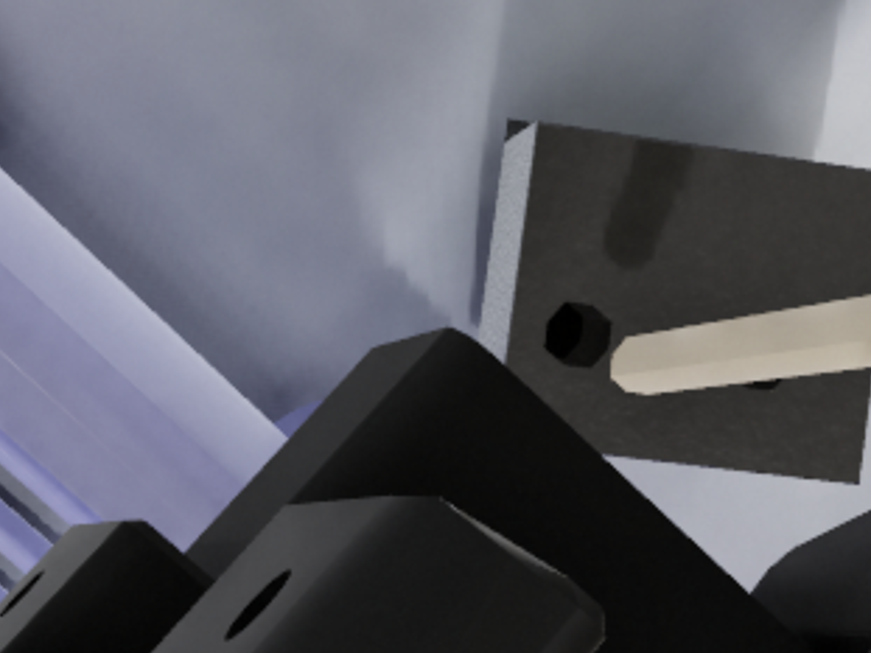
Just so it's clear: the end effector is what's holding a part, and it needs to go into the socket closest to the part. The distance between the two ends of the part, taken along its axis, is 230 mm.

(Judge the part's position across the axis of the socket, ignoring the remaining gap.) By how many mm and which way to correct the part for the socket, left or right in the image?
4.1 mm left
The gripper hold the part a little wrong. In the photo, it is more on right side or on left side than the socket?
Right side
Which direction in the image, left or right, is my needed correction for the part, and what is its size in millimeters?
Left, 4.1 mm
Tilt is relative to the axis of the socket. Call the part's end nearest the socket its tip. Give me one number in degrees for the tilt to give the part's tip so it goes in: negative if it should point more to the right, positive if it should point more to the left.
-13.4°
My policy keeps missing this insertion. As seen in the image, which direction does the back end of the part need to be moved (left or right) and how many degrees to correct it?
Left, 13.4 degrees
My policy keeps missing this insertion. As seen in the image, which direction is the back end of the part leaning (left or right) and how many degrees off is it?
Right, 13.4 degrees
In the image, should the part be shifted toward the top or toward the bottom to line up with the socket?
Toward the top
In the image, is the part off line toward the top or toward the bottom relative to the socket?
Toward the bottom
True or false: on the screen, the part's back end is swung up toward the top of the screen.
True
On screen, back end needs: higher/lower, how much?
Lower, 4.5°
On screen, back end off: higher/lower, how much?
Higher, 4.5°
